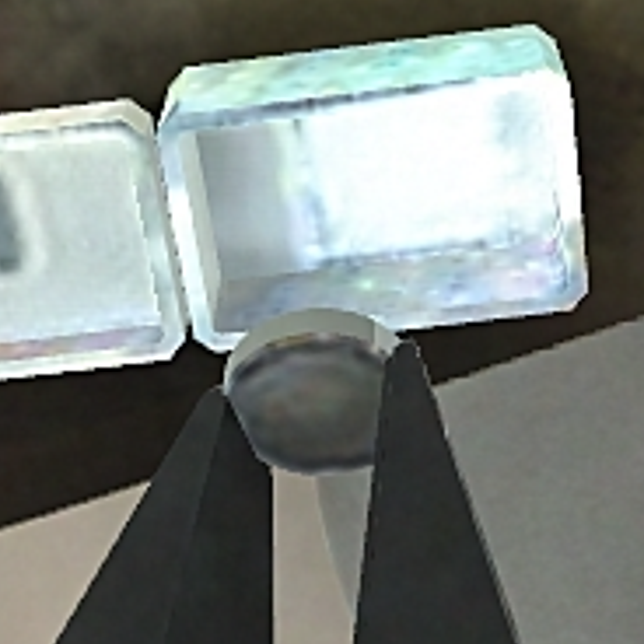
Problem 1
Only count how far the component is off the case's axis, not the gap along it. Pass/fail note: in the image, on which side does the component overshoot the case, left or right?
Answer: Left
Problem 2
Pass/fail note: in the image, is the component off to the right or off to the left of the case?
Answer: Off to the left
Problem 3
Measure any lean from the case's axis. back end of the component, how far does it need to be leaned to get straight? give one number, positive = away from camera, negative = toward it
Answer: -12°
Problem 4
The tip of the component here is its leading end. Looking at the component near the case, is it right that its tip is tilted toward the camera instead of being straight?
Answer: Yes
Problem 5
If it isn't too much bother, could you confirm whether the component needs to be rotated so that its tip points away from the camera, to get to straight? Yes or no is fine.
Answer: Yes
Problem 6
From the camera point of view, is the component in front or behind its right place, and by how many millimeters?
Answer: Behind, 4 mm
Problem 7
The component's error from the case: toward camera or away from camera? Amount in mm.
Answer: Away from camera, 4 mm.
